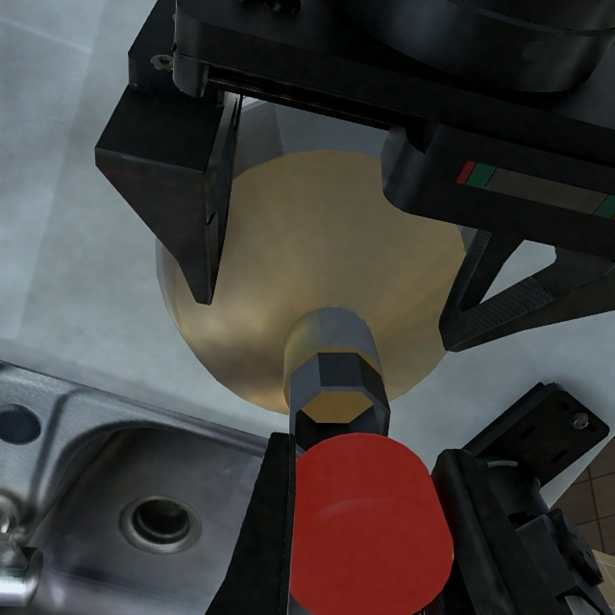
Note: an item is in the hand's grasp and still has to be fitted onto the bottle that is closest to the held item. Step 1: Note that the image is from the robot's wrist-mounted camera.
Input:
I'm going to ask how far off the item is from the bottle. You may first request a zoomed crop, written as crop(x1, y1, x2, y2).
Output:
crop(210, 285, 540, 615)
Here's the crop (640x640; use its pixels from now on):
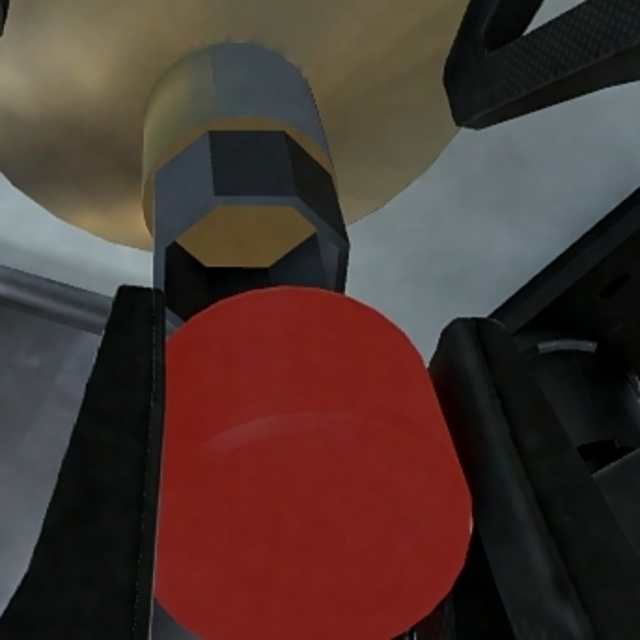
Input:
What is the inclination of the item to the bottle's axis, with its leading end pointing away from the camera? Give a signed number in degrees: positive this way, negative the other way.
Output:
4
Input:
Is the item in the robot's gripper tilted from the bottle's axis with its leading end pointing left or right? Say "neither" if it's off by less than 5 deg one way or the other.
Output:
neither
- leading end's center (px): [283, 401]
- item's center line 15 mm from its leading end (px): [299, 507]
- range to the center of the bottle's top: 14.0 cm
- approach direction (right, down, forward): [-0.03, -0.44, 0.90]
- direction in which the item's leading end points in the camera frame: [-0.02, -0.37, 0.93]
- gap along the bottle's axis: 0.0214 m
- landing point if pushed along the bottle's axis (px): [264, 276]
